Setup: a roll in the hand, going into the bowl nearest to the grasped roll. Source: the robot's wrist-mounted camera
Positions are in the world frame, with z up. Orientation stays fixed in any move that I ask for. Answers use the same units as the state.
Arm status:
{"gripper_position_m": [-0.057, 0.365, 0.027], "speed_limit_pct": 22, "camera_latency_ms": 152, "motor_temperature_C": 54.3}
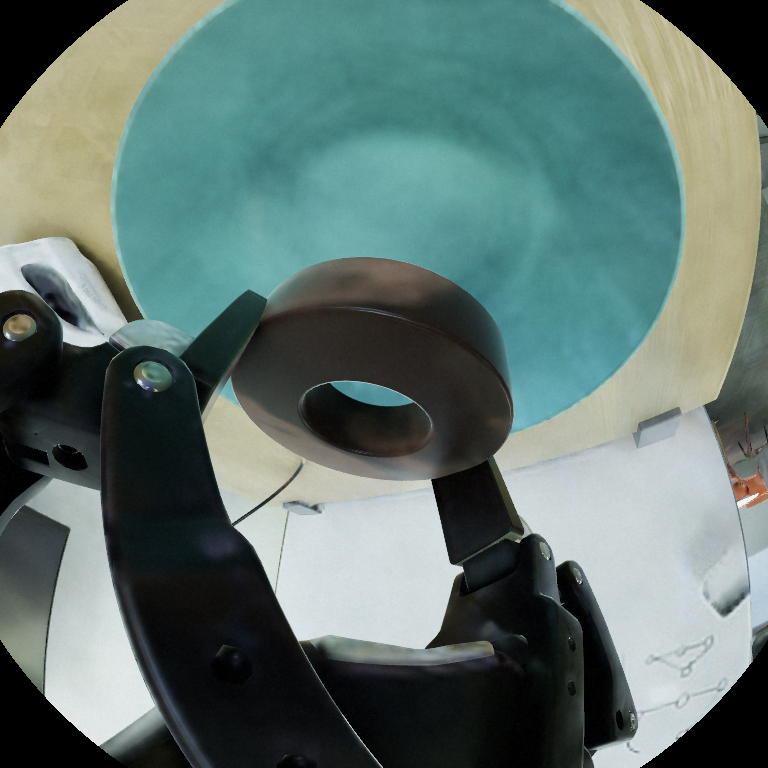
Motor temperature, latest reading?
54.3 C
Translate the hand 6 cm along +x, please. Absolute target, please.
[0.003, 0.365, 0.027]
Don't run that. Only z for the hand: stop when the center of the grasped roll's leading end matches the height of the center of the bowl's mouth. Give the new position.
[-0.057, 0.365, 0.020]
